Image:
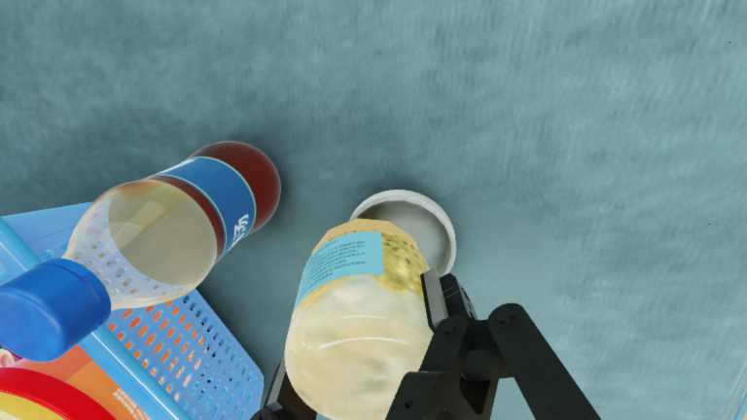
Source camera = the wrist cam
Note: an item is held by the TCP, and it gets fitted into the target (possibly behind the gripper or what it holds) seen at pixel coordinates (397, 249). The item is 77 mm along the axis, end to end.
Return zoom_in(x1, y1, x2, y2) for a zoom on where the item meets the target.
zoom_in(240, 100, 550, 410)
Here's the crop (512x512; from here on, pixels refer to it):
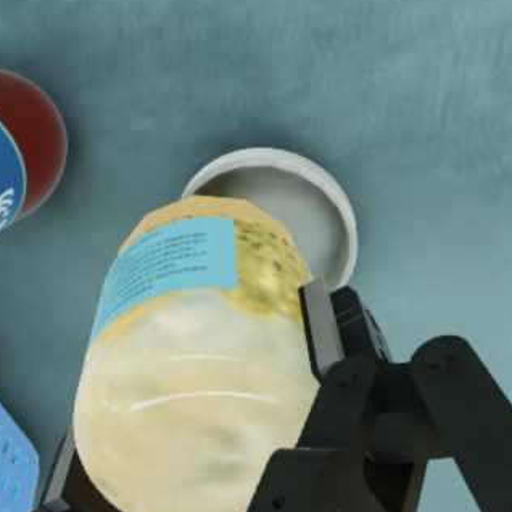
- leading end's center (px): (209, 277)
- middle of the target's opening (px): (260, 246)
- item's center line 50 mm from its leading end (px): (209, 384)
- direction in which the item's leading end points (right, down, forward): [-0.02, -0.44, 0.90]
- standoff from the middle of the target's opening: 26.8 mm
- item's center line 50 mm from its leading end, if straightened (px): (177, 373)
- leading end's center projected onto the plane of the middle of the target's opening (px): (222, 241)
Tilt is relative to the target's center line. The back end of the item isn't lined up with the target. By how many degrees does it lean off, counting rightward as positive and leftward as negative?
+10°
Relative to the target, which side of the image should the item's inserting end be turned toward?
Right
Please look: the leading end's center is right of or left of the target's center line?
left
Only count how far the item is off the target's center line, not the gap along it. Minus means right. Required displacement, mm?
-14.4 mm
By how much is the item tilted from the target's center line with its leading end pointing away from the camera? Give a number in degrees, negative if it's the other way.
-1
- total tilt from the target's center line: 11°
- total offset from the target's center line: 14.6 mm
